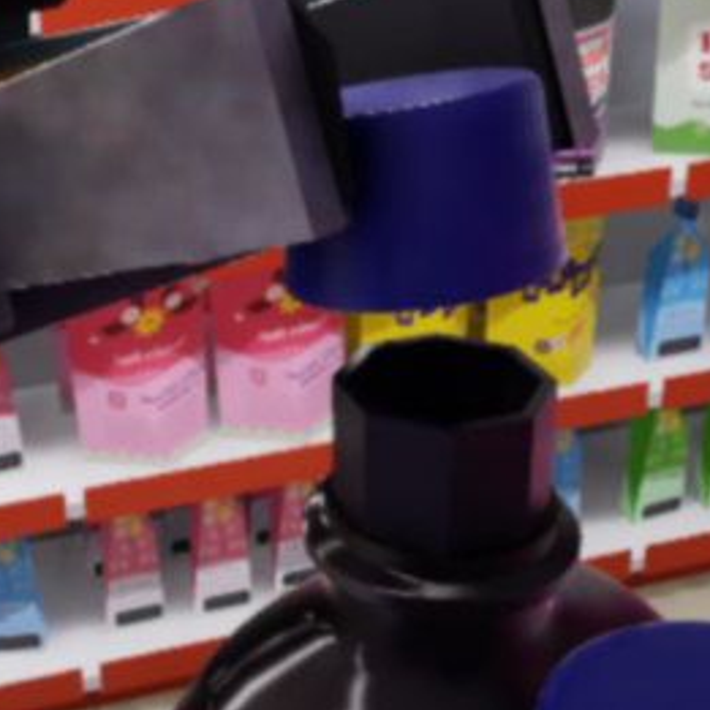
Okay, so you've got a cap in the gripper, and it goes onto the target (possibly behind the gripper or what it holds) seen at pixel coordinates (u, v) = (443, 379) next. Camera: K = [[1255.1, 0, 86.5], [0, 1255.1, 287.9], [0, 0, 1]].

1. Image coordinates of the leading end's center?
(423, 272)
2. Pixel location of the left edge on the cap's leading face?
(287, 286)
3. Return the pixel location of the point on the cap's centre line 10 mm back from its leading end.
(411, 178)
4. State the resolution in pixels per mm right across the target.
9.8
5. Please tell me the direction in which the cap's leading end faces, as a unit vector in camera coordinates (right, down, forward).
[0.18, 0.96, 0.23]
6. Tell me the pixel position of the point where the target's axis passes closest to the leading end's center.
(447, 279)
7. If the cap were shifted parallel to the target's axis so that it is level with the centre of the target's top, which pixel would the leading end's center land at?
(420, 370)
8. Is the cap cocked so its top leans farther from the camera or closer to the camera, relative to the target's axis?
farther
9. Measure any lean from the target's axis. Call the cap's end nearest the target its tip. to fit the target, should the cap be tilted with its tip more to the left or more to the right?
left
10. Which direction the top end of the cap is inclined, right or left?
It is inclined to the left.
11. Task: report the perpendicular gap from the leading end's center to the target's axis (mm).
3.0
